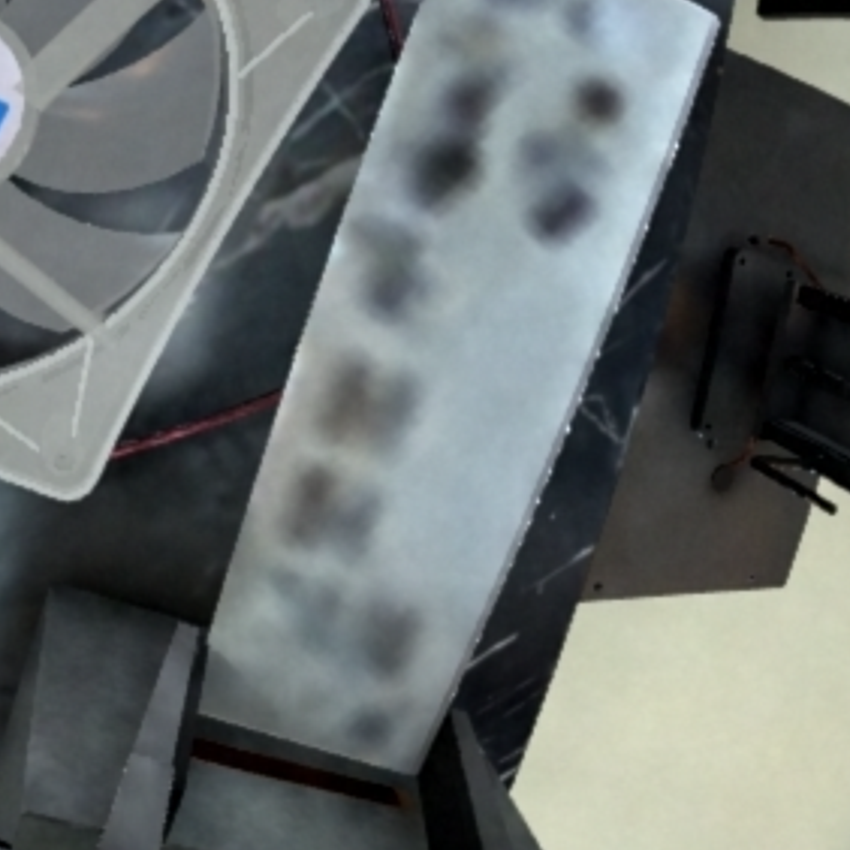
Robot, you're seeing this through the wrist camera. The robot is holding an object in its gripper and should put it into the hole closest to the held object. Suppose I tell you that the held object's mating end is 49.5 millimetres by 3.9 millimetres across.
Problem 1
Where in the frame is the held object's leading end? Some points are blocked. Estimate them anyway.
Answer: (304, 743)
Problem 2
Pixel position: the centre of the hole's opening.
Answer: (289, 772)
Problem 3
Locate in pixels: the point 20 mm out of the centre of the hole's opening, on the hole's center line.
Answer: (331, 693)
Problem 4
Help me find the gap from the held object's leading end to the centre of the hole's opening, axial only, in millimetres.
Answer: 7 mm
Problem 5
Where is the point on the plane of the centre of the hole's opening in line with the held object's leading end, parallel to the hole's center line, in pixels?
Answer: (291, 768)
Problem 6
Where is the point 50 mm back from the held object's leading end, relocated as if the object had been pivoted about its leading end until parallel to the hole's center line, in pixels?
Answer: (419, 527)
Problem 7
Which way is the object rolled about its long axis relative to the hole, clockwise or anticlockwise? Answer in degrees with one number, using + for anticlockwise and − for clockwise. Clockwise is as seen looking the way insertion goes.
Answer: -15
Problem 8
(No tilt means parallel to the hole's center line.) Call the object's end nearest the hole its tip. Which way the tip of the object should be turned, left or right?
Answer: It should be turned to the left.
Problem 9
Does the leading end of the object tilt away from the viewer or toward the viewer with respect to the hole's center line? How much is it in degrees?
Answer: 0°
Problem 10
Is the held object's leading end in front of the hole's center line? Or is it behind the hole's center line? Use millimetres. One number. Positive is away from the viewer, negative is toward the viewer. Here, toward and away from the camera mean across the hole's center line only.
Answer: 2
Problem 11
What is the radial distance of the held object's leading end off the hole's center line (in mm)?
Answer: 2 mm
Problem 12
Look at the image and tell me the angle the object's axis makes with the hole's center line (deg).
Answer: 7°
